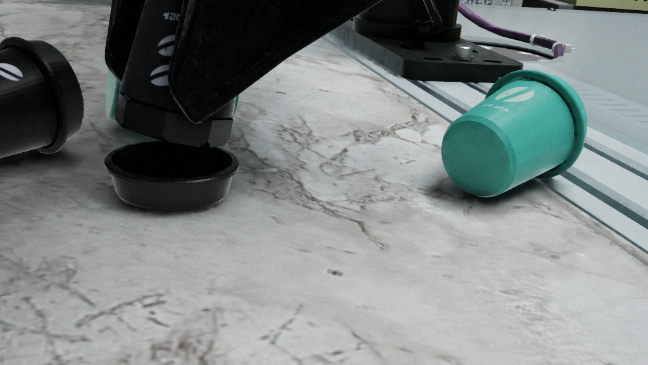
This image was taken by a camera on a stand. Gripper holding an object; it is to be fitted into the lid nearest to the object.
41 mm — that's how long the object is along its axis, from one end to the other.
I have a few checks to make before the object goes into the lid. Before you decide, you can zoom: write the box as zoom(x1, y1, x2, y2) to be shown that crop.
zoom(10, 50, 250, 290)
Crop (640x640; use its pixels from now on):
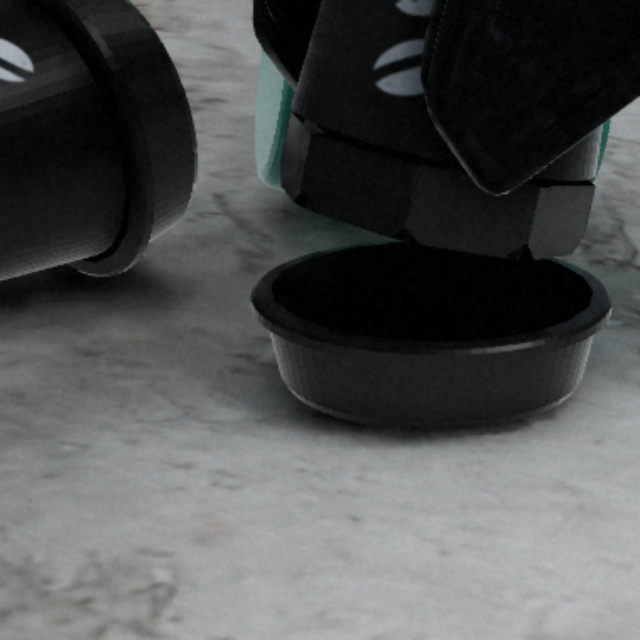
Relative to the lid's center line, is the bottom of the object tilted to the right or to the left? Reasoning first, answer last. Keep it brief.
Bottom at (429, 217)
10 mm back along its center line: (449, 122)
If it were straight, that would be at (429, 121)
The difference has a component of 19.5 px to the right
At about 10.16 px/mm, that's 19.5 / 10.16 = 1.9 mm
Its upper end leans asin(1.9 / 10) = 11° that way, so its bottom points to the left
Answer: Left
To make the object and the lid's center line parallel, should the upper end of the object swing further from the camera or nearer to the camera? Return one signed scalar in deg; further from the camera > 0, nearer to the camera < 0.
-6
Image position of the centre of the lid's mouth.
(434, 289)
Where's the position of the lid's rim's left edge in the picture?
(271, 286)
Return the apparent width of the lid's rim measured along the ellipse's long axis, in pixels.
320
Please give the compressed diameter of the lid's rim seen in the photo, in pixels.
98
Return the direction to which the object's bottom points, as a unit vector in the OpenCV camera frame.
[-0.25, 0.95, 0.20]
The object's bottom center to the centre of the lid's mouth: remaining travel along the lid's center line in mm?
7.6 mm
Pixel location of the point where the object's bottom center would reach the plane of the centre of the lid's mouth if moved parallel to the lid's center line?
(428, 288)
